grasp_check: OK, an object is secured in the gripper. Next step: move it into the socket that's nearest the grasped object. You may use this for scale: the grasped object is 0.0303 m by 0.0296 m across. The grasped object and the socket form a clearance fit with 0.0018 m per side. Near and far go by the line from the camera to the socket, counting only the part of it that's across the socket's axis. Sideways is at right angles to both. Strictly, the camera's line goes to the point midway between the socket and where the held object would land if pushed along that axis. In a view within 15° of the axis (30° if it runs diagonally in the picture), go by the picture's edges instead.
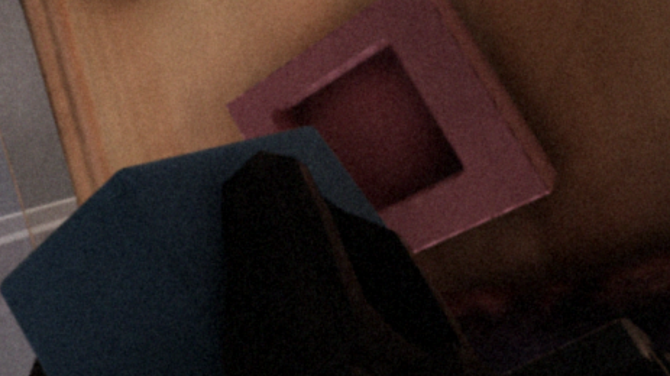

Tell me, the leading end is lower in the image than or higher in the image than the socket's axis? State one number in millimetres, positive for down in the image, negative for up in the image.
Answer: 10
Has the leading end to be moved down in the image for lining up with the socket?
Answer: No
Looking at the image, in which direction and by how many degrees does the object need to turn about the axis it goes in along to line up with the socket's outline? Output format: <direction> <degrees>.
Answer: clockwise 7
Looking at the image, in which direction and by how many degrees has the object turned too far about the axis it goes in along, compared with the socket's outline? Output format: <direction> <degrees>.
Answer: counterclockwise 7
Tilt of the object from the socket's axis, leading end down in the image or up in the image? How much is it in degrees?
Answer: 1 deg down
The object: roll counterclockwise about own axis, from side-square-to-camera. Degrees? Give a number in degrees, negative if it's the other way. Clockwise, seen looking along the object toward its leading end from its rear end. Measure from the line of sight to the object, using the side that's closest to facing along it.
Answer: 5
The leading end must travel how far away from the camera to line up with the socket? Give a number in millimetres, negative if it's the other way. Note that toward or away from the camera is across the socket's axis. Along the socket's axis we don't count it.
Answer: -11
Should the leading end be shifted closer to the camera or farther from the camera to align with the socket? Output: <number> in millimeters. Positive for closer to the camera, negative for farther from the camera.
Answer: 11
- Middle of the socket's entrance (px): x=360, y=140
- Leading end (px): x=303, y=225
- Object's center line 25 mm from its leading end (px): x=245, y=258
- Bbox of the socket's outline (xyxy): [268, 36, 467, 236]
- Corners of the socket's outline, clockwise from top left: x=268, y=113, x=385, y=36, x=467, y=172, x=338, y=236
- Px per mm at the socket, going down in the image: 4.4
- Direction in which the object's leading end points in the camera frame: [0.51, -0.12, 0.85]
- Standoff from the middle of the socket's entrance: 24 mm
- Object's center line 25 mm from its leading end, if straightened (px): x=246, y=260
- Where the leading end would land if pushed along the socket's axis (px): x=342, y=200
